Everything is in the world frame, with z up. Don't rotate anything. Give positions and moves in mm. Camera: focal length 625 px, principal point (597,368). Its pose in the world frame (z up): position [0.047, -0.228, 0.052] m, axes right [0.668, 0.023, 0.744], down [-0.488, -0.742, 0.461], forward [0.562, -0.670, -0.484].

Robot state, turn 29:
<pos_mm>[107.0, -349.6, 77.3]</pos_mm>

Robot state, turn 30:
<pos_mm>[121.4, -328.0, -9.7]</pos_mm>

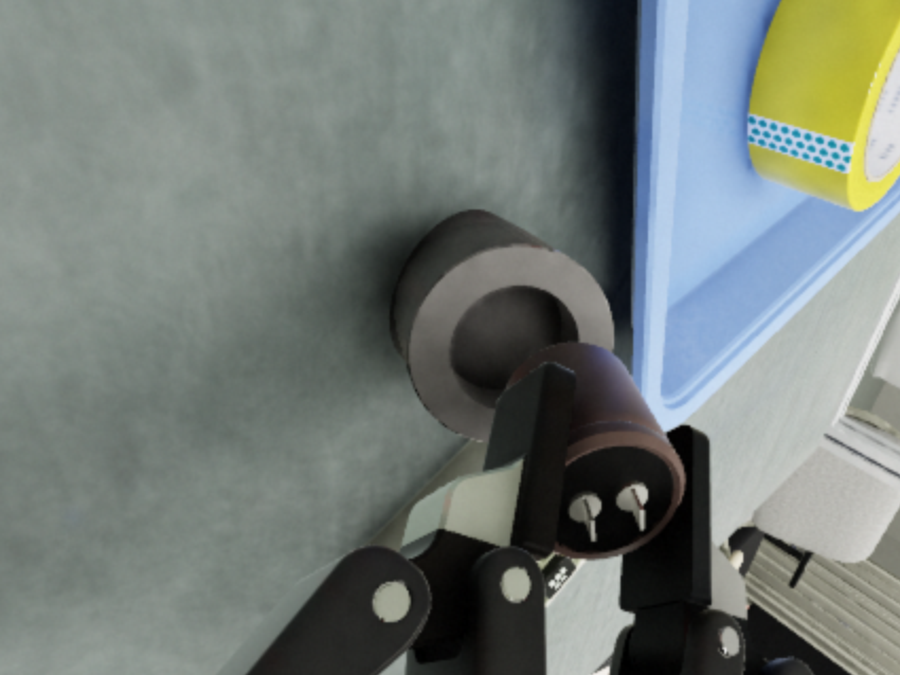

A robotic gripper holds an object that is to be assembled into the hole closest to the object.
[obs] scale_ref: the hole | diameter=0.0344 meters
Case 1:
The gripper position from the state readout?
[121.4, -328.0, -9.7]
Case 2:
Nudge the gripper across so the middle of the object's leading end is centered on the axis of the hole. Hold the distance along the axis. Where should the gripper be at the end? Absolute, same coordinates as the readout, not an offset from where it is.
[116.0, -318.9, -15.8]
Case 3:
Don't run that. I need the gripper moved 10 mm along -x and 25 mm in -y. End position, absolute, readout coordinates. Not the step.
[111.4, -353.0, -9.7]
